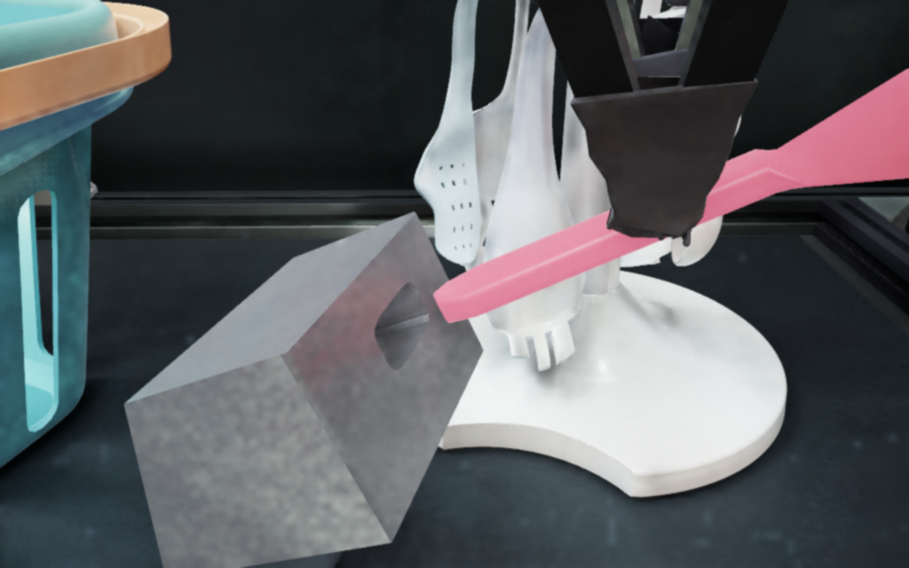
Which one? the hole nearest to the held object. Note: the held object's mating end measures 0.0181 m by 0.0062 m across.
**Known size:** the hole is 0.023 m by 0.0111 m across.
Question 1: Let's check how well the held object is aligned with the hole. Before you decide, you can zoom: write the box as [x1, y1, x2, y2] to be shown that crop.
[310, 180, 660, 530]
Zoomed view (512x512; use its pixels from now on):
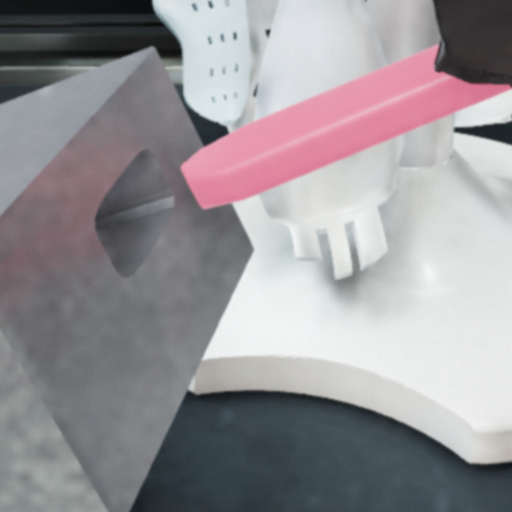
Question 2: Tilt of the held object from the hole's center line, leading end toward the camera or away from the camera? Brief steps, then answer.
If it were straight, the held object would be seen about 64° from end-on
It's seen about 65° from end-on
Its back end leans 65 - 64 = 1° away from the camera, so its leading end points toward the camera
So: toward
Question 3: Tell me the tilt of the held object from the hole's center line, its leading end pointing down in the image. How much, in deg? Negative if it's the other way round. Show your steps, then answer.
Leading end at (192, 181)
30 mm back along its center line: (382, 108)
If it were straight, that would be at (384, 120)
The difference has a component of 12.3 px up in the image
At about 7.49 px/mm, that's 12.3 / 7.49 = 1.6 mm
Its back end leans asin(1.6 / 30) = 3° that way, so its leading end points down in the image
So: 3
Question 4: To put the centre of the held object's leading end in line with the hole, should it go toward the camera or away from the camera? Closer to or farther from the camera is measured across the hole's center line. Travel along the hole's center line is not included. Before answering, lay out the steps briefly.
Leading end at (192, 181), hole at (137, 211)
Gap along the axis ≈ 3.9 mm
Pushed straight in, it lands at (169, 188)
Its miss has a component of 37.2 px away from the camera
Scale that way ≈ 3.36 px/mm
Offset = 37.2 / 3.36 = 11.1 mm
So: toward
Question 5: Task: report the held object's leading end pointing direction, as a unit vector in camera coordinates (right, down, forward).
[-0.86, 0.34, 0.39]
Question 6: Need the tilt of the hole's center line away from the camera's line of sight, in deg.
61 degrees
